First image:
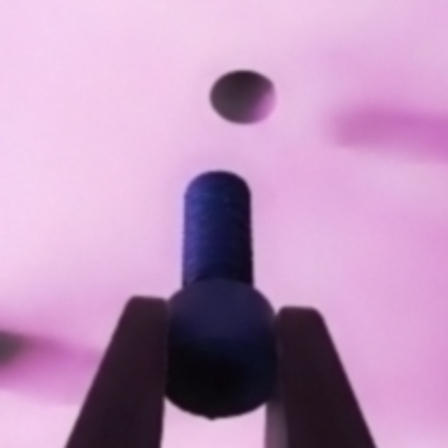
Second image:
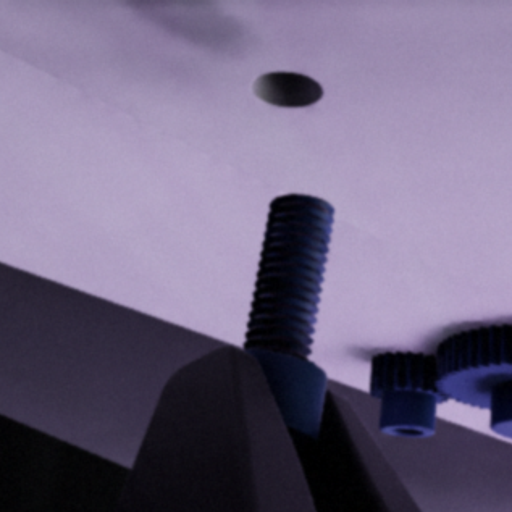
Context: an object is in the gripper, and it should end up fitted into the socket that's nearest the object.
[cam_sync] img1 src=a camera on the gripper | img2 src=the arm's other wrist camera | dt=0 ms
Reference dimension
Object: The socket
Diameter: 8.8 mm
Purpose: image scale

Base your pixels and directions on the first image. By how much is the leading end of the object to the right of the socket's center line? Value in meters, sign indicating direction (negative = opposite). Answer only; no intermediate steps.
-0.0024

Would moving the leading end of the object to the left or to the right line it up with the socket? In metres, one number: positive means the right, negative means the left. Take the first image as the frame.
0.0024

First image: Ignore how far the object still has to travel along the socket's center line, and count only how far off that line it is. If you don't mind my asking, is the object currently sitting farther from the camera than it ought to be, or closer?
farther

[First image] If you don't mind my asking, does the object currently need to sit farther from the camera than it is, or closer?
closer

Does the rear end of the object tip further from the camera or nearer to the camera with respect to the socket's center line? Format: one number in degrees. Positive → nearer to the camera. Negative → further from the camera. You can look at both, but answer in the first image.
2

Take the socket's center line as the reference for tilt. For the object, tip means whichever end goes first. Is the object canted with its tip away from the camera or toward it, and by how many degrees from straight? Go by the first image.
Tip away from the camera, 2°

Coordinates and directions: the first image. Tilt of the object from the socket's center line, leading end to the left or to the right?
Left

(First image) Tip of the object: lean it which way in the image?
Right
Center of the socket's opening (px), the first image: (244,98)
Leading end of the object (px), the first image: (217,192)
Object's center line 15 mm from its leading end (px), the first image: (217,284)
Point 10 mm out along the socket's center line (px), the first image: (240,148)
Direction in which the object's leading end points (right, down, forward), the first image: [0.01, -0.53, 0.84]
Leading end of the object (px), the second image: (302,207)
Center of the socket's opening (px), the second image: (286,90)
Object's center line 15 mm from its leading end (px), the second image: (281,325)
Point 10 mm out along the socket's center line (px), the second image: (278,163)
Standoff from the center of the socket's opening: 0.0155 m
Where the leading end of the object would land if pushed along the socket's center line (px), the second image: (313,92)
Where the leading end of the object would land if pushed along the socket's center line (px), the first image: (225,111)
